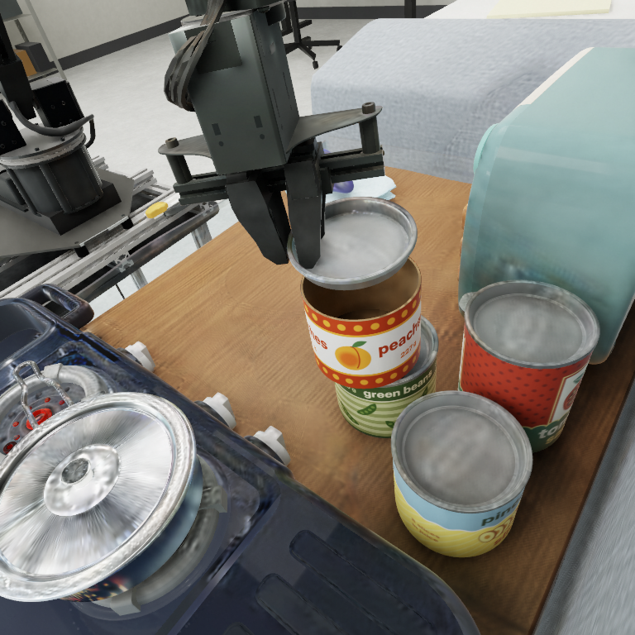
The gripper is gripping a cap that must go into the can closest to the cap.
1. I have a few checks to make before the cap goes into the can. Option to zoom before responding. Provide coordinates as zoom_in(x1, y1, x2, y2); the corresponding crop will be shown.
zoom_in(220, 150, 460, 390)
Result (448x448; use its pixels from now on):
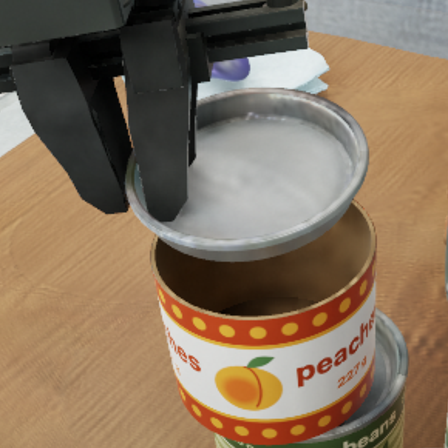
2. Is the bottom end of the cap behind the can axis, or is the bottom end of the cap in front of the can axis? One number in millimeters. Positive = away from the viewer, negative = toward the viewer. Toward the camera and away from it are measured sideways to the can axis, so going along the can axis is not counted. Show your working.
Lower end at [247, 185], can at [261, 242]
Gap along the axis ≈ 18.5 mm
Pushed straight in, it lands at [253, 236]
Its miss has a component of 6.7 px away from the viewer
Scale that way ≈ 2.12 px/mm
Offset = 6.7 / 2.12 = 3.2 mm
=> +3.2
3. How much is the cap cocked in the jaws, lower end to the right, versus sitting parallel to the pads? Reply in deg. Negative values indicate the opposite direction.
-2
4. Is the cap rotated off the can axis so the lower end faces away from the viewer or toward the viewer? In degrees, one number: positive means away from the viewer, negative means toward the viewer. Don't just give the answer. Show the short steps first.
If it were straight, the cap would be seen about 55° from end-on
It's seen about 50° from end-on
Its top leans 55 - 50 = 5° toward the viewer, so its lower end points away from the viewer
=> +5
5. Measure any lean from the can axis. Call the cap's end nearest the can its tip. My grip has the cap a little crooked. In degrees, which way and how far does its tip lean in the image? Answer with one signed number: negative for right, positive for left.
-2°
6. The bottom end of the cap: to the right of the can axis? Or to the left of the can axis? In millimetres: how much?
2.0 mm left
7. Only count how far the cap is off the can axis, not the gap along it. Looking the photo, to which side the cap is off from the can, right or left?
Left
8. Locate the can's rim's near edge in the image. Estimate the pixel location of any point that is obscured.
[269, 316]
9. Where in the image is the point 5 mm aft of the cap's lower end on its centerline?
[245, 171]
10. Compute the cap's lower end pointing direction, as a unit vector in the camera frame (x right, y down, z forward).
[0.18, 0.65, 0.74]
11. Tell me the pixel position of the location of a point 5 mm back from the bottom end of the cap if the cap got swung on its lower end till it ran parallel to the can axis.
[246, 170]
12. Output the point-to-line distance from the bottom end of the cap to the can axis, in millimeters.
3.8
